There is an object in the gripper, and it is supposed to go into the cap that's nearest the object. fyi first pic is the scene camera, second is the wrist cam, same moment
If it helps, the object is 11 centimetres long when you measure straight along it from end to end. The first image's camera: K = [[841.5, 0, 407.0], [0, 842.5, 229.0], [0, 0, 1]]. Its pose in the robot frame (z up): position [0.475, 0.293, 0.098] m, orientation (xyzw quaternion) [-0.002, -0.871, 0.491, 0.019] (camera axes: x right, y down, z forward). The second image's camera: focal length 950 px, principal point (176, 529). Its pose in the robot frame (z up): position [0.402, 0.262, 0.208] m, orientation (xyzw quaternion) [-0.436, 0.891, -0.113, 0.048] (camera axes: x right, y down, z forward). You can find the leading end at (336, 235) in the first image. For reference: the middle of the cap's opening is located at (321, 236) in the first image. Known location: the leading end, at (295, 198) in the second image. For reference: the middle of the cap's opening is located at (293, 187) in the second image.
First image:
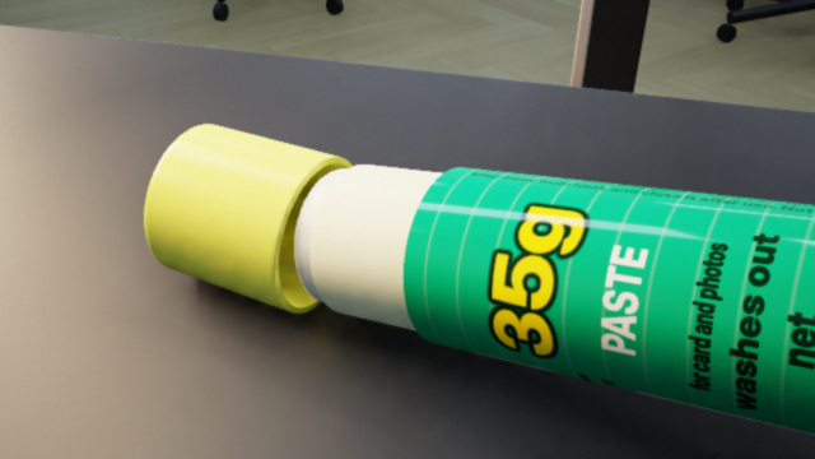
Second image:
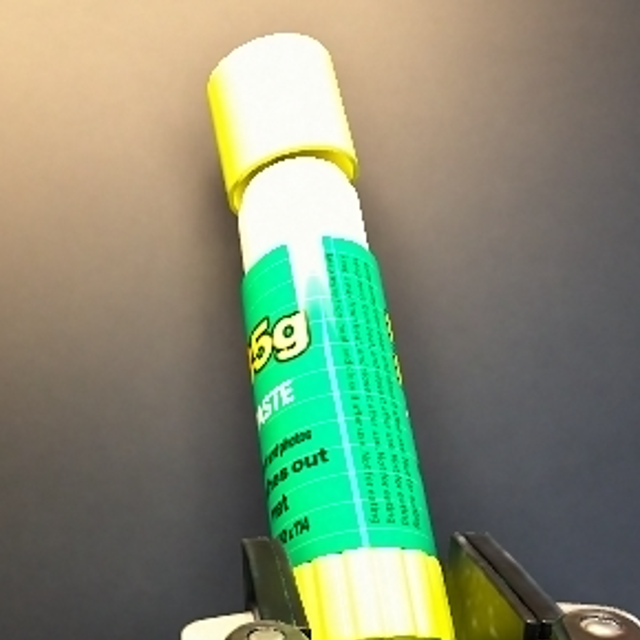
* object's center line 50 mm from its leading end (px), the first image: (597, 281)
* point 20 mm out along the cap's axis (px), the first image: (417, 265)
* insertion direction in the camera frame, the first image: [-0.89, -0.26, 0.37]
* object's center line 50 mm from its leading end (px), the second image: (325, 382)
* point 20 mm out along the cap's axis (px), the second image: (311, 265)
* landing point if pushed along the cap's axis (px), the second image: (292, 184)
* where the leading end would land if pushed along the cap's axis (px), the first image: (319, 230)
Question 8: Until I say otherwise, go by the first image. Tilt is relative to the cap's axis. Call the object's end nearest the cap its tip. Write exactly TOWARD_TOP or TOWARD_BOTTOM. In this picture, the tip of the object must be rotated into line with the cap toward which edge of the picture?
TOWARD_TOP
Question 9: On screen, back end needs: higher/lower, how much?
Lower, 6°
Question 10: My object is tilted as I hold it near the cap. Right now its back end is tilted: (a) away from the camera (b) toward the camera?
b
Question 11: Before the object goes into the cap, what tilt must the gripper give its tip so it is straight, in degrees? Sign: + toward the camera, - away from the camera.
+11°
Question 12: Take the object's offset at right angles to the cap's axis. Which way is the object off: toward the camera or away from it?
Toward the camera, 1.2 mm.
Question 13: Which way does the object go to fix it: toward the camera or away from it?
Away from the camera, 1.2 mm.
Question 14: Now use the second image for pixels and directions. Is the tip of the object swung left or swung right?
It's swung right.
